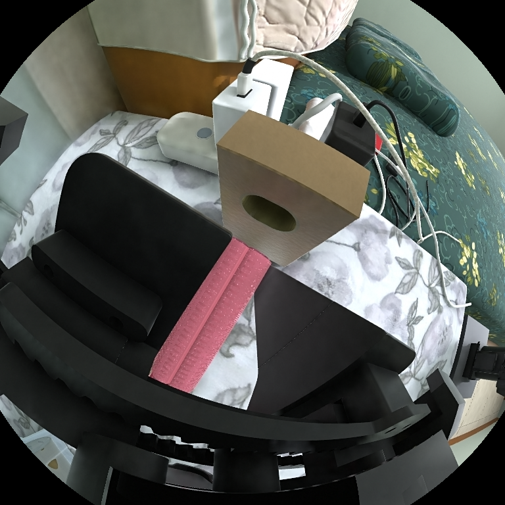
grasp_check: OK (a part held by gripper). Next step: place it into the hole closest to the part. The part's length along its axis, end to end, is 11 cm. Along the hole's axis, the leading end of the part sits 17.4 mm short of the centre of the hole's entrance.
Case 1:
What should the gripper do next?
Tilt the part's rear end 2° right and 8° toward the camera, pivoting on its leading end. Shift the part 1 mm right and 8 mm toward the camera. Then guide it straight in.
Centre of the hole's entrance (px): (268, 214)
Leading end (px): (248, 248)
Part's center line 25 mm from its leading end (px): (223, 290)
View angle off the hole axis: 64°
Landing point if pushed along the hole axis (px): (263, 220)
